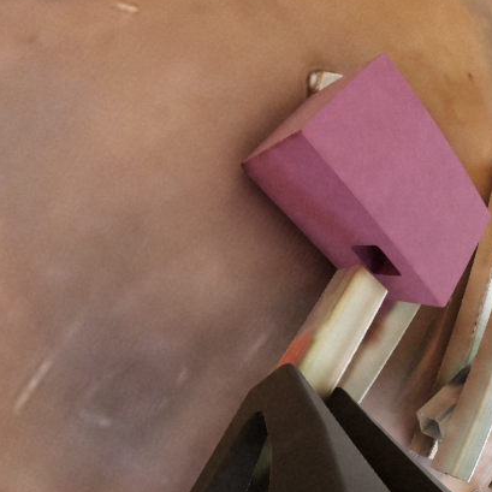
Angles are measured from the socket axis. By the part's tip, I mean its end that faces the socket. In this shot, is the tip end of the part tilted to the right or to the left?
It's tilted to the left.
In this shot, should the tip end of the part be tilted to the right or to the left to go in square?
It should be tilted to the right.
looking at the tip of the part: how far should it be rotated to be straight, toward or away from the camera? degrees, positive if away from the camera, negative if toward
-7°
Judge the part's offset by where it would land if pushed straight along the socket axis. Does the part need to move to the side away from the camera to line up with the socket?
No
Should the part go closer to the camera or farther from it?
Closer
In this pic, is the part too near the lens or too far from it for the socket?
Too far
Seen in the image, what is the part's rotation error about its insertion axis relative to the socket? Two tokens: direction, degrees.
anticlockwise 7
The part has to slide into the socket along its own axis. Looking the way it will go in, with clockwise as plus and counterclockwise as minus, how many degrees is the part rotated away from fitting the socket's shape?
-7°
